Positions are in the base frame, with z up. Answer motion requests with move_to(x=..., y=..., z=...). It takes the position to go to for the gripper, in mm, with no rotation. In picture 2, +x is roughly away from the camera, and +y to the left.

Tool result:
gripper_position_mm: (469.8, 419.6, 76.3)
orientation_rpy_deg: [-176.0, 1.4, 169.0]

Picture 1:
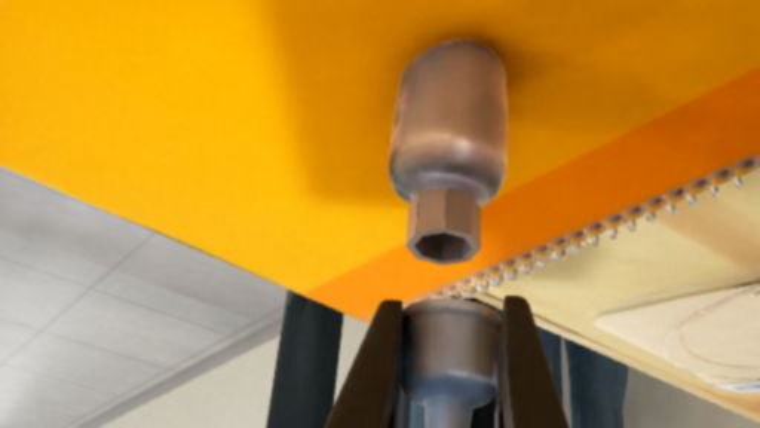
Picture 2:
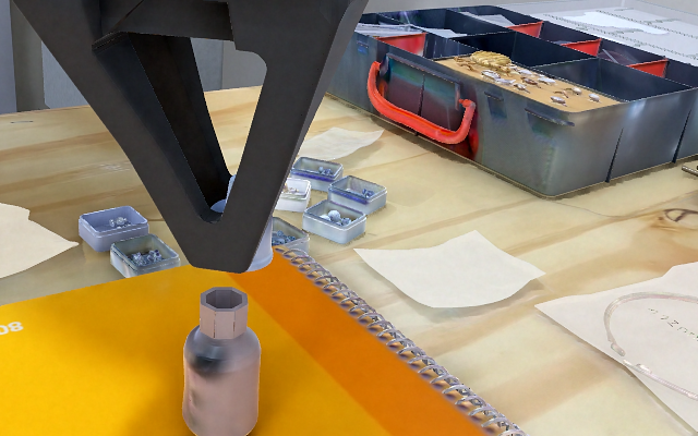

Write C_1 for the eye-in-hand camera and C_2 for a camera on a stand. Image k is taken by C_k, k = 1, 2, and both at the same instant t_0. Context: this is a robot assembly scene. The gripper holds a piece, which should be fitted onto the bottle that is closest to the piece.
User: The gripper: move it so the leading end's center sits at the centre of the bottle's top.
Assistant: move_to(x=468.7, y=422.6, z=64.2)
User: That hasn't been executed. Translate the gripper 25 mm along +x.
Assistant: move_to(x=494.8, y=419.6, z=76.3)
